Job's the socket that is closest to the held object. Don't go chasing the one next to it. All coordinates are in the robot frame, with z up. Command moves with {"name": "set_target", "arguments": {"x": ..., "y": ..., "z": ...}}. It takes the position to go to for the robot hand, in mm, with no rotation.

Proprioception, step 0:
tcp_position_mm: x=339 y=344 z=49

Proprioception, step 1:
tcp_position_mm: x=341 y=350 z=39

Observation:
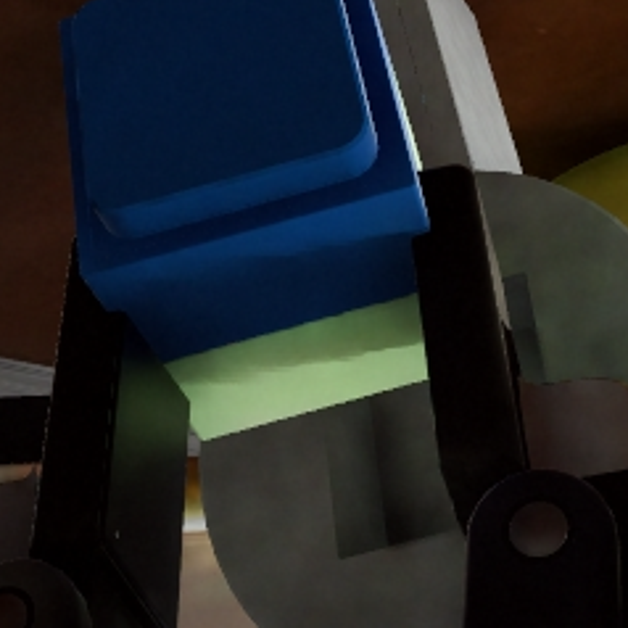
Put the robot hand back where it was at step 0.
{"name": "set_target", "arguments": {"x": 339, "y": 344, "z": 49}}
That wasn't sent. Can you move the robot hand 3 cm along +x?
{"name": "set_target", "arguments": {"x": 371, "y": 350, "z": 39}}
